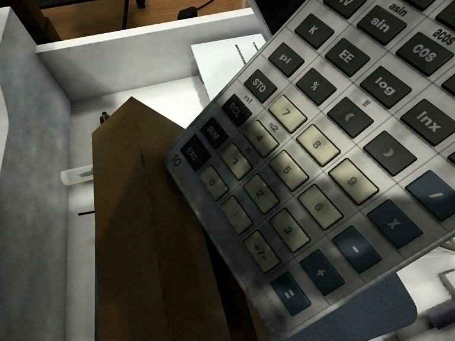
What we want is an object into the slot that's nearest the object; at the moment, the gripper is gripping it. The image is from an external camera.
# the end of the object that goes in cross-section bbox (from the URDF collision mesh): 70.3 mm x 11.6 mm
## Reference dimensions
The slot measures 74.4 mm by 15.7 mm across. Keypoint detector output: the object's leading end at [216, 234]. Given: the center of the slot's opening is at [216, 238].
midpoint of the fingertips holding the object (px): [386, 102]

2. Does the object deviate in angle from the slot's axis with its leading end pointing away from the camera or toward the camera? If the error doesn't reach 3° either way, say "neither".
neither

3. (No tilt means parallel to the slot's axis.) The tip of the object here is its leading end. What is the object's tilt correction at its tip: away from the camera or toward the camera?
The tip needs 2° away from the camera.
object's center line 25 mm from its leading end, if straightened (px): [279, 200]
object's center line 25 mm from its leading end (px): [271, 187]
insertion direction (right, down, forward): [-0.79, 0.50, 0.36]

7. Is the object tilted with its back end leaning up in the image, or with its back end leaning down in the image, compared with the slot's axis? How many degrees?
11° up

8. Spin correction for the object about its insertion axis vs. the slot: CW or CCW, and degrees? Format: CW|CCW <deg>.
CW 12

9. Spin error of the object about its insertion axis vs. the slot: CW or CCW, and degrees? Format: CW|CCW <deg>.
CCW 12
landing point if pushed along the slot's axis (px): [200, 242]

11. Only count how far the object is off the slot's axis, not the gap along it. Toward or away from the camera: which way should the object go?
Away from the camera

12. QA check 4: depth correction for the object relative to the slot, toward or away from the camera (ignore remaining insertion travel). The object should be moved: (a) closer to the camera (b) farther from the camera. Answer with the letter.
b
